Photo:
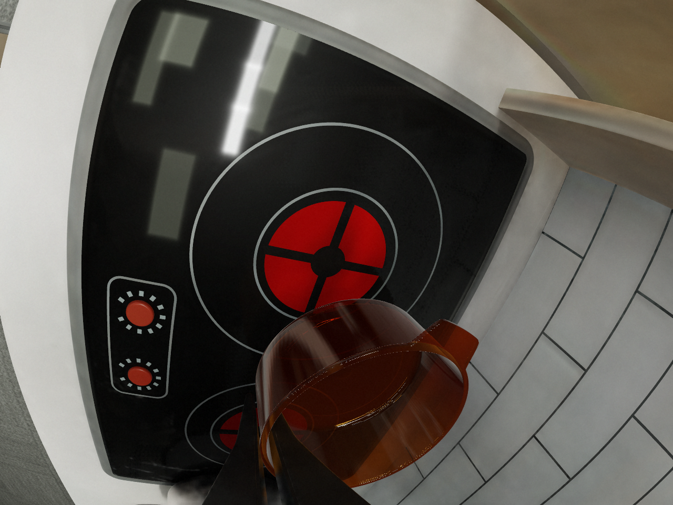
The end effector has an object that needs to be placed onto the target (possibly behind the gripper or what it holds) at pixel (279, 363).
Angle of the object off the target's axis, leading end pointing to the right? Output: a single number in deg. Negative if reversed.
0.1

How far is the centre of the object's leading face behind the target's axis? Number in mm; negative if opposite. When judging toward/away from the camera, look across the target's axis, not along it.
6

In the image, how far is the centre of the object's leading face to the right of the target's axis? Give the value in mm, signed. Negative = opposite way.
26

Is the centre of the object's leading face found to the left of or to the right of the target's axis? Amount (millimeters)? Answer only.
right, 26 mm

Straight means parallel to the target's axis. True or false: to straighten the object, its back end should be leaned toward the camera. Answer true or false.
false

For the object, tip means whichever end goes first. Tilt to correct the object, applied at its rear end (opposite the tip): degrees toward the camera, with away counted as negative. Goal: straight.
-4.8°
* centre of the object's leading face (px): (342, 371)
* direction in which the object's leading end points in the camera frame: [-0.29, -0.36, 0.89]
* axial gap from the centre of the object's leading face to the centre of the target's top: 12 mm
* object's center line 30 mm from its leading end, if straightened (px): (366, 421)
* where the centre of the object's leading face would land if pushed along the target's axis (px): (334, 353)
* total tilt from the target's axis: 4.8 degrees
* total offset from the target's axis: 27 mm
